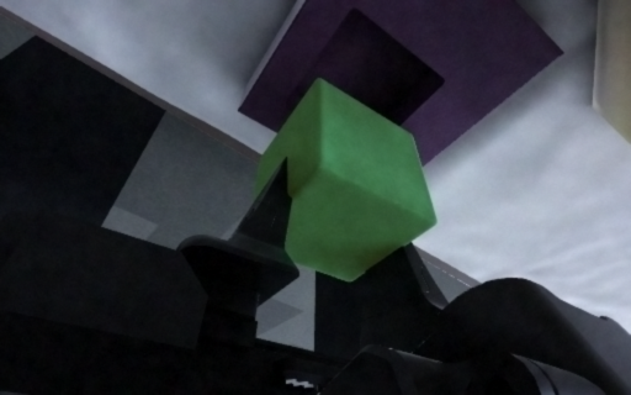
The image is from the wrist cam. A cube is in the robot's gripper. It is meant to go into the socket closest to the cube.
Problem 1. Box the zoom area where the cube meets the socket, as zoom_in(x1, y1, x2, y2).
zoom_in(160, 0, 480, 320)
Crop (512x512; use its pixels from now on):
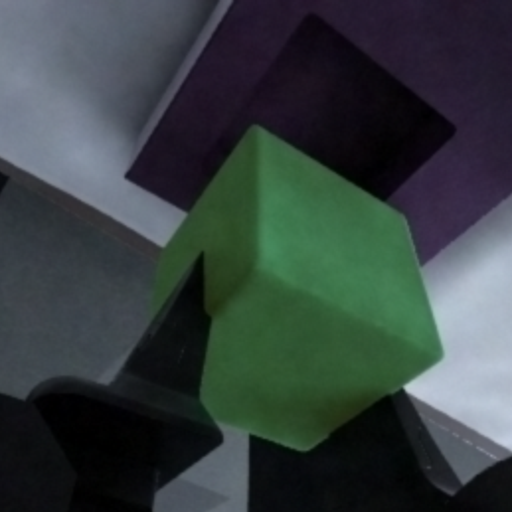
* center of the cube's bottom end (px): [278, 234]
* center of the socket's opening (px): [323, 150]
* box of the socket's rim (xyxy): [195, 9, 460, 250]
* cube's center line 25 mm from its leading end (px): [280, 286]
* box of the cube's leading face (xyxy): [159, 119, 406, 316]
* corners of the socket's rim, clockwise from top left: [309, 9], [460, 129], [332, 250], [195, 169]
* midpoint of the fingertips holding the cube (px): [279, 300]
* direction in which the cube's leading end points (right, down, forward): [0.01, -0.74, 0.67]
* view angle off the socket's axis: 30 deg
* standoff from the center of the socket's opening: 16.4 mm
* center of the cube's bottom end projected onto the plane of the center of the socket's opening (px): [277, 205]
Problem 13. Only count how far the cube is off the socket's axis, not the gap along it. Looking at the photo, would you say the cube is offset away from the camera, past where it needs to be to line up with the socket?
Yes
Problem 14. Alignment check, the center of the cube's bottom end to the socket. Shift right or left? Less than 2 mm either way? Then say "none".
right
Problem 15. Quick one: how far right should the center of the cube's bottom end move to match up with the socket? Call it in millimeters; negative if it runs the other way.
17.1
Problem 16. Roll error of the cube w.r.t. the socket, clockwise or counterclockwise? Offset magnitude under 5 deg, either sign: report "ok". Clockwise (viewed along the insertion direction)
ok
